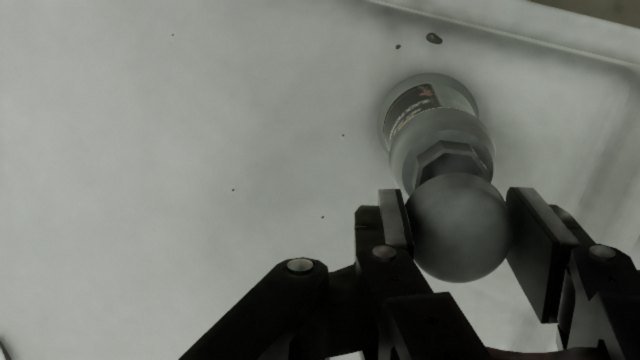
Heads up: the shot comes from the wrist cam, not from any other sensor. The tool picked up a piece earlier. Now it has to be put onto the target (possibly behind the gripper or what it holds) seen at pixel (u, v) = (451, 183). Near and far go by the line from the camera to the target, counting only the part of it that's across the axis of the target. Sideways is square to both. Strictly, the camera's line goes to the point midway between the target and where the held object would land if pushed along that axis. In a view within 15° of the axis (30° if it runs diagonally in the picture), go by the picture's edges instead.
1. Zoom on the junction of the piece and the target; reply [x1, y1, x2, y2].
[350, 110, 550, 310]
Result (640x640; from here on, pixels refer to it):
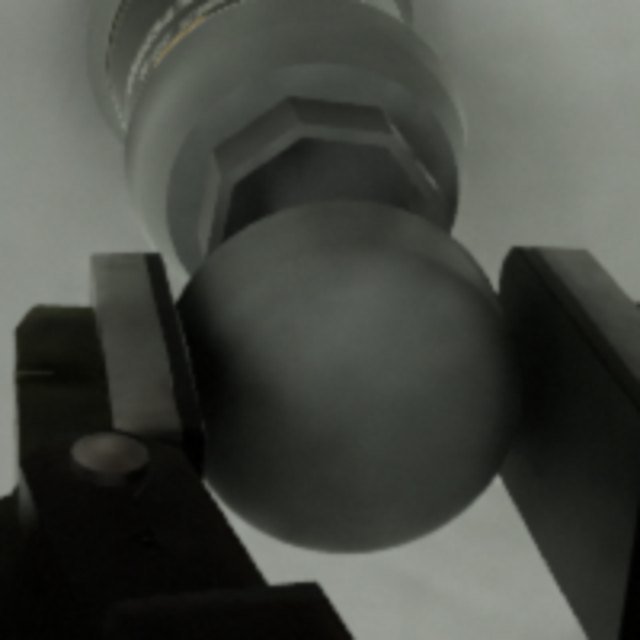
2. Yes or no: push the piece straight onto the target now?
No. Swing the piece's tail end 3° left and 4° away from the camera, pivoting on its leading end. Move the piece 3.6 mm right. Then guide it straight on.
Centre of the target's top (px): [324, 233]
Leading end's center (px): [333, 363]
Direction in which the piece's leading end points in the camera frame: [0.04, -0.32, 0.95]
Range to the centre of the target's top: 19.3 cm
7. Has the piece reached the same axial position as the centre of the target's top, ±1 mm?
No
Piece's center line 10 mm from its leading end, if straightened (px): [352, 417]
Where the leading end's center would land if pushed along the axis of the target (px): [292, 249]
